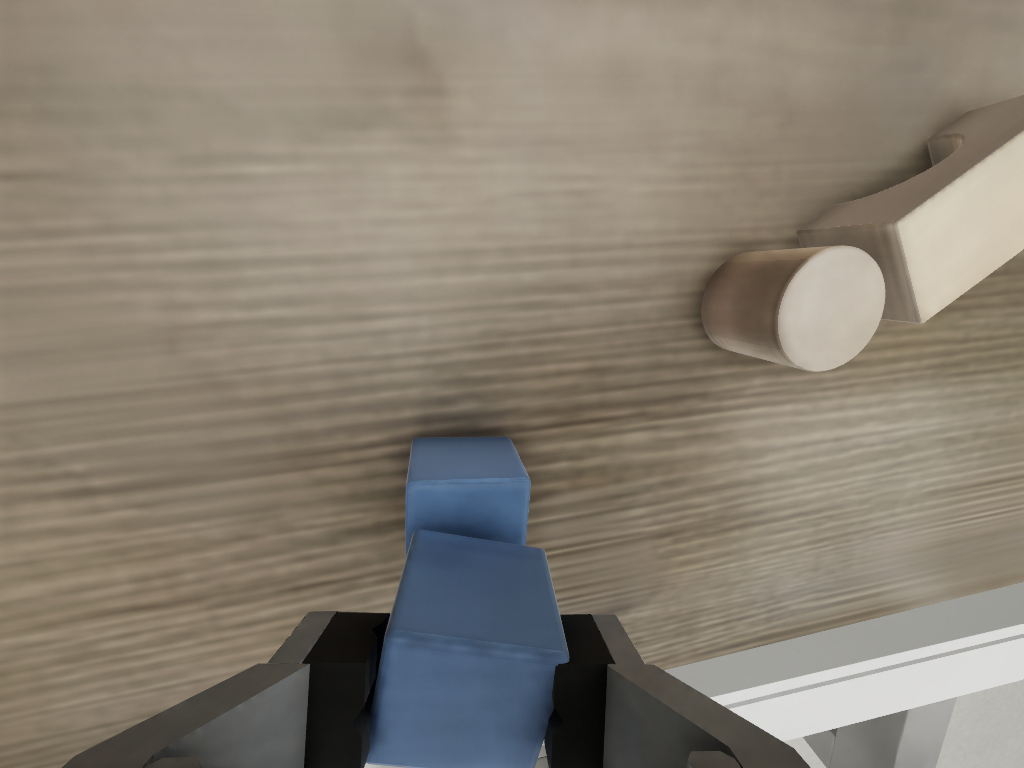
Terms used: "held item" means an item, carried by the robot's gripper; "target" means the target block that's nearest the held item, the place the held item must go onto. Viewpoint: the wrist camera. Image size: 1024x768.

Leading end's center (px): (469, 588)
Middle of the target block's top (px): (468, 539)
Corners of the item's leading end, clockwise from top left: (413, 525), (546, 545), (519, 644), (395, 628)
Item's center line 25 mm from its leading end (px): (461, 701)
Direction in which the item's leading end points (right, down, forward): [-0.05, -0.27, 0.96]
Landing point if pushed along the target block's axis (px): (467, 573)
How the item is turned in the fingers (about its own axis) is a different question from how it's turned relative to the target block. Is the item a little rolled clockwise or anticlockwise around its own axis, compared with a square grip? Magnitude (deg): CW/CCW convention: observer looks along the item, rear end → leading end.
Clockwise, 9°
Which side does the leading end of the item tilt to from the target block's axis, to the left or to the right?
Right
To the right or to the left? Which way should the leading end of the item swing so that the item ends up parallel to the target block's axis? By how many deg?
Left, 7°
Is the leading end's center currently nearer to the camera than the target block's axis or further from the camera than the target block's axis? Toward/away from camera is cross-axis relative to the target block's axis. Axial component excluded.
Further
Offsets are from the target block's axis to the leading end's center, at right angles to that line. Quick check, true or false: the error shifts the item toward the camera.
False
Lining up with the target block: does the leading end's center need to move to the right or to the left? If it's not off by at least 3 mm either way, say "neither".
neither
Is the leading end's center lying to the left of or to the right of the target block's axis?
Left
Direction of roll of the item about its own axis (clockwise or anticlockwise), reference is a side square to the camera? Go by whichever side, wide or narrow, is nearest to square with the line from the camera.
Clockwise
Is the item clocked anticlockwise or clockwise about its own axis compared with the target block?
Clockwise
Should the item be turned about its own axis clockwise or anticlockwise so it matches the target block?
Anticlockwise
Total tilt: 7°
